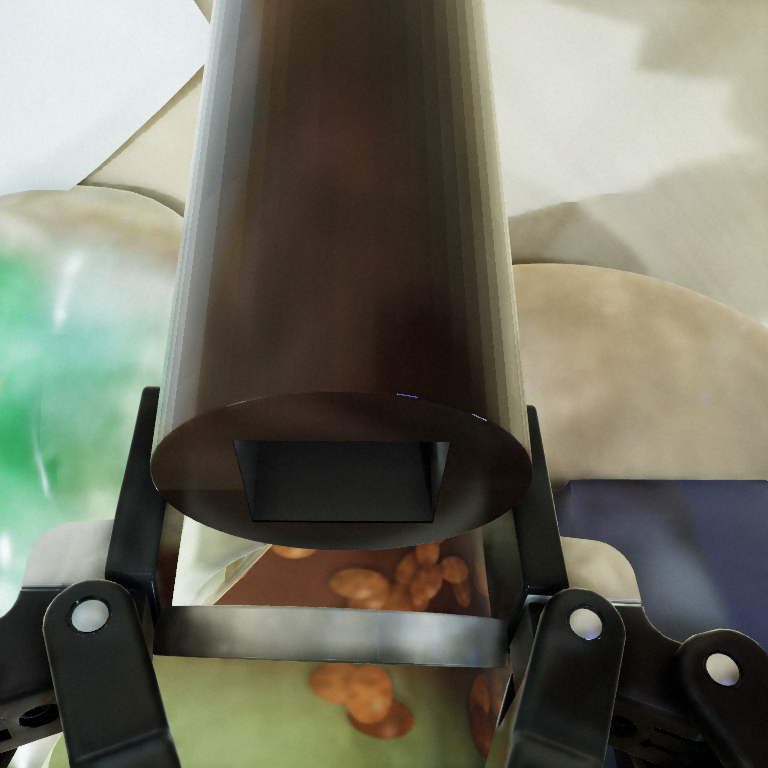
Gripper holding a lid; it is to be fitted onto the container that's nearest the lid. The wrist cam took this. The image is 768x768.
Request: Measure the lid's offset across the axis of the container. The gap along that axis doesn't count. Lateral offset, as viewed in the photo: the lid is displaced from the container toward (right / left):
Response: Left
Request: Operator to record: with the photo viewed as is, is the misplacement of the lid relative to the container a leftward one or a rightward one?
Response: Leftward
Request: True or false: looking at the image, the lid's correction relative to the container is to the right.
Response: True
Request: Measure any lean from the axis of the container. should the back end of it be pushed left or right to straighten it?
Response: right
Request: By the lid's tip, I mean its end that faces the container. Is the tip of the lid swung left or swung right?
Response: It's swung right.
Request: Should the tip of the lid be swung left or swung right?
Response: It should be swung left.
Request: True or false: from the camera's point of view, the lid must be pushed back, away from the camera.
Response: False
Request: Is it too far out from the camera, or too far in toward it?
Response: Too far out from the camera, 26.5 mm.
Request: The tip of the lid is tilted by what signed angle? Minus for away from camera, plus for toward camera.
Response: +13.7°
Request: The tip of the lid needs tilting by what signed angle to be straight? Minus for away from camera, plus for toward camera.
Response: -13.7°
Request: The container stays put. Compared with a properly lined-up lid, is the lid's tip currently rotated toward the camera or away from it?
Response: The tip is rotated 13.7° toward the camera.
